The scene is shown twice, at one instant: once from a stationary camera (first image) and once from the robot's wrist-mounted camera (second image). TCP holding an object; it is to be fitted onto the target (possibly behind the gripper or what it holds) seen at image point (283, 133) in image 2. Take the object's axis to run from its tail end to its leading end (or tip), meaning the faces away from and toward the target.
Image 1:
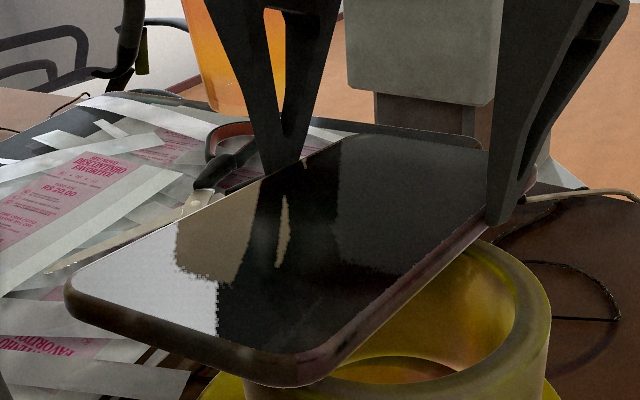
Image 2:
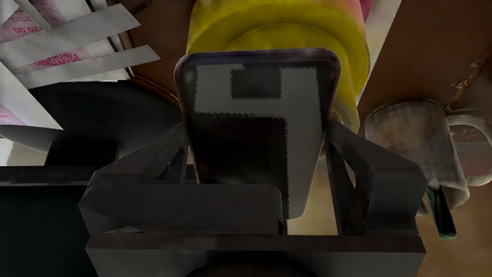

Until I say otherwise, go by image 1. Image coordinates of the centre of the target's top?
[387, 299]
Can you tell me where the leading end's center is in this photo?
[343, 232]
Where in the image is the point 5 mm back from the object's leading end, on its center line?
[343, 217]
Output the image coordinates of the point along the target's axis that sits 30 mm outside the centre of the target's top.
[384, 213]
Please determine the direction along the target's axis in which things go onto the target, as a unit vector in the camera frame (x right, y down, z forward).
[0.07, 0.88, 0.47]
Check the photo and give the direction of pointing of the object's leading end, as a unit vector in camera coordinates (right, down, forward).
[0.00, 0.93, 0.37]
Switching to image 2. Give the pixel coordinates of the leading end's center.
[256, 151]
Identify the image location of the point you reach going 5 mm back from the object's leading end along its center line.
[256, 158]
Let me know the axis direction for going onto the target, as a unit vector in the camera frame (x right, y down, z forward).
[0.02, -0.86, 0.52]
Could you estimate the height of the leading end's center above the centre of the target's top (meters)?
0.016 m
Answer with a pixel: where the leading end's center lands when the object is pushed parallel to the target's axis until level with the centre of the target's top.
[256, 129]
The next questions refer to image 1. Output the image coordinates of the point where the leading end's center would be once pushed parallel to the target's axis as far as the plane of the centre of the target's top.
[346, 276]
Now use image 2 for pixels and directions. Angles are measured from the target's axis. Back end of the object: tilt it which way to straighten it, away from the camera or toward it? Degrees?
Away from the camera, 7°
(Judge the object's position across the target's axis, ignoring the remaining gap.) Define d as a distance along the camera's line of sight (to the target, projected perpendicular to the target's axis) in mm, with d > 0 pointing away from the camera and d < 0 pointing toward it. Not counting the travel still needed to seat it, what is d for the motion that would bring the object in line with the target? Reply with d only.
6
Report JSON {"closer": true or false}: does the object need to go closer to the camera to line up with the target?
{"closer": false}
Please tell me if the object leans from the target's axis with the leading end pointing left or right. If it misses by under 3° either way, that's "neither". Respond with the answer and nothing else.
neither
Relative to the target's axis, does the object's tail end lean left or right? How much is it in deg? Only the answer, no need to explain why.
Right, 1°
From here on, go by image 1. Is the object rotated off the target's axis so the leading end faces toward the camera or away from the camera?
Toward
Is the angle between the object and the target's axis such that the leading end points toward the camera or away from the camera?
Toward
